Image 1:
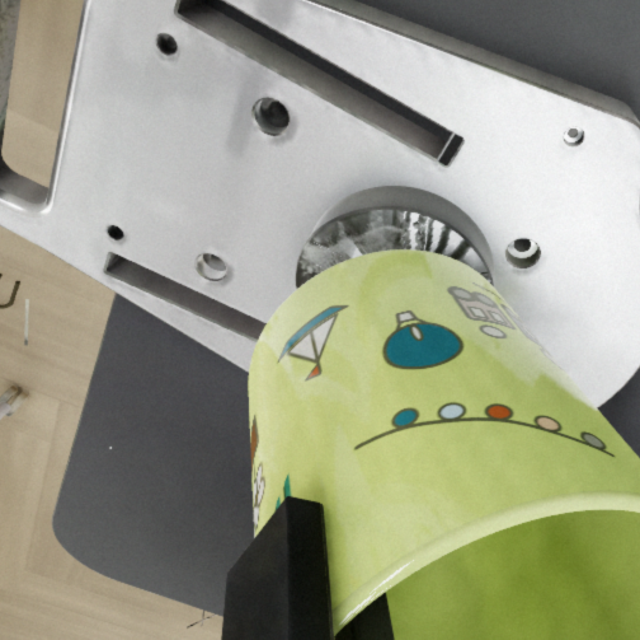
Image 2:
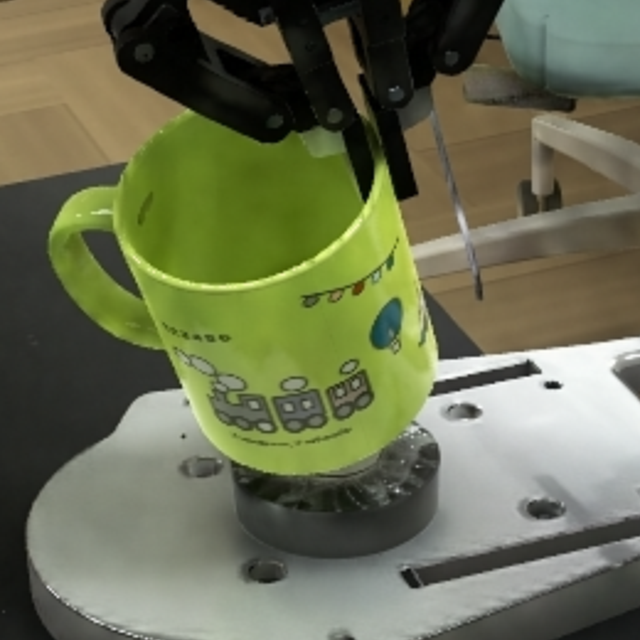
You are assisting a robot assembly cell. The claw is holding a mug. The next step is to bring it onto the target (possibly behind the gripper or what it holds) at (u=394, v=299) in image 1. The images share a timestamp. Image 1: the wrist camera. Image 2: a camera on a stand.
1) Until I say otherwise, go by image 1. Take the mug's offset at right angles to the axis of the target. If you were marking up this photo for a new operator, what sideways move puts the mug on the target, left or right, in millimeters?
Left, 3.3 mm

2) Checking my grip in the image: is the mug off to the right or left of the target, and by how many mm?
Right, 3.3 mm

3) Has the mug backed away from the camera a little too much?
Yes

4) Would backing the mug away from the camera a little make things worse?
Yes

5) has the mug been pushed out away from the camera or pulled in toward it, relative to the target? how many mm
pushed out away from the camera, 5.1 mm

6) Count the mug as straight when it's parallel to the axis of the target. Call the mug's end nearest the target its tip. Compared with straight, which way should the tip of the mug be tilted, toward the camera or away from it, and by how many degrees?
Toward the camera, 11°

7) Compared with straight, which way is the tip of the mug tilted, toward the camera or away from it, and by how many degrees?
Away from the camera, 11°

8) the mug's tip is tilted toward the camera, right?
no

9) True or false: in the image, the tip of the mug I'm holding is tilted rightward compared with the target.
False

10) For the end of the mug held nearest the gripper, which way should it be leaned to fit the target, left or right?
left
